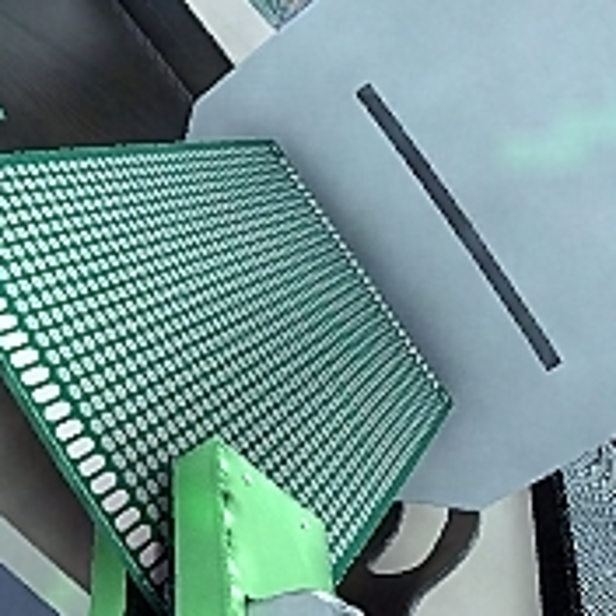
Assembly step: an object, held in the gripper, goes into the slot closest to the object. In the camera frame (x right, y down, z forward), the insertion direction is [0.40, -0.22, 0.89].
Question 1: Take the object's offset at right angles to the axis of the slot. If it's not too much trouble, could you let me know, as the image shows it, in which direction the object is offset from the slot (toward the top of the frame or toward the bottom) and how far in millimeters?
Toward the bottom of the frame, 12.3 mm
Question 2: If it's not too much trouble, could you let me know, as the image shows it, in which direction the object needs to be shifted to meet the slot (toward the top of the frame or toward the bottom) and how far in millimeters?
Toward the top of the frame, 12.3 mm
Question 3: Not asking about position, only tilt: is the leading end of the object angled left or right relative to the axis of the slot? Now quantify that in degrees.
3.5 degrees right
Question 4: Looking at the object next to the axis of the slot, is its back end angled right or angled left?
left
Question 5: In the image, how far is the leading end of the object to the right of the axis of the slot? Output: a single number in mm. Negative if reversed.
-23.7
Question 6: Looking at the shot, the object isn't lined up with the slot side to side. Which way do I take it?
Right
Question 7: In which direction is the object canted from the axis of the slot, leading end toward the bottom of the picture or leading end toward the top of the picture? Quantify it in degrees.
2.4 degrees down
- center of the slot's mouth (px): x=462, y=227
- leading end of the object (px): x=362, y=270
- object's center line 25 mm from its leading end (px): x=328, y=289
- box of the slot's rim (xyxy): [354, 82, 562, 371]
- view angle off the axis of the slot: 11.5 degrees
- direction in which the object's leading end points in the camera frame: [0.46, -0.17, 0.87]
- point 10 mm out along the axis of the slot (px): x=457, y=234
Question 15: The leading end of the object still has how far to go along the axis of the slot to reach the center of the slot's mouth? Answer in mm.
Hard to tell from nearly end-on: about 0 to 18 mm. A side view would help.
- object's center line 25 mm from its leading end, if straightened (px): x=334, y=295
